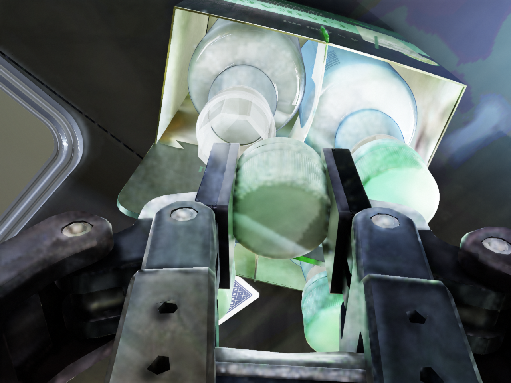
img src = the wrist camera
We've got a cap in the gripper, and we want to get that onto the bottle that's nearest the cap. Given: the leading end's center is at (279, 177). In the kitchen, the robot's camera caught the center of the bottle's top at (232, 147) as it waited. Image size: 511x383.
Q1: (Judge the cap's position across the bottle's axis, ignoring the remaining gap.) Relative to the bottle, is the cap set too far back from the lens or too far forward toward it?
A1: Too far back from the lens, 4.7 mm.
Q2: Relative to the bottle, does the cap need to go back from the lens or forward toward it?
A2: Forward toward the lens, 4.7 mm.
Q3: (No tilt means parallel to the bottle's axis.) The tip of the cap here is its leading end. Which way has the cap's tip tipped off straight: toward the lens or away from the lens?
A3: Toward the lens, by 5.2°.
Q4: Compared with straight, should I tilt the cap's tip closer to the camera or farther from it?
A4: Farther from the camera.
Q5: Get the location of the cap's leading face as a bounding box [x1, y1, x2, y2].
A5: [234, 136, 325, 213]
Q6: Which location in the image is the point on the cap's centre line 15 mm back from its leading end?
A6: (280, 209)
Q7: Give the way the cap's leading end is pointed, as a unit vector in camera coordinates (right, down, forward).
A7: [0.03, -0.56, 0.83]
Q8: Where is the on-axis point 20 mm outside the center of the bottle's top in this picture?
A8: (225, 179)
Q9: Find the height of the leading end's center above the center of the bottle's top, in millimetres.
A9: 6.9
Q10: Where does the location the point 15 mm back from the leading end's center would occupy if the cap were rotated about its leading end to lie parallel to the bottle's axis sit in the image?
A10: (279, 205)
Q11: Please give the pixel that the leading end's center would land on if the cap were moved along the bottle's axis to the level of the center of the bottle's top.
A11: (279, 166)
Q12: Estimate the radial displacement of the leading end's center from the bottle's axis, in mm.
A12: 14.5
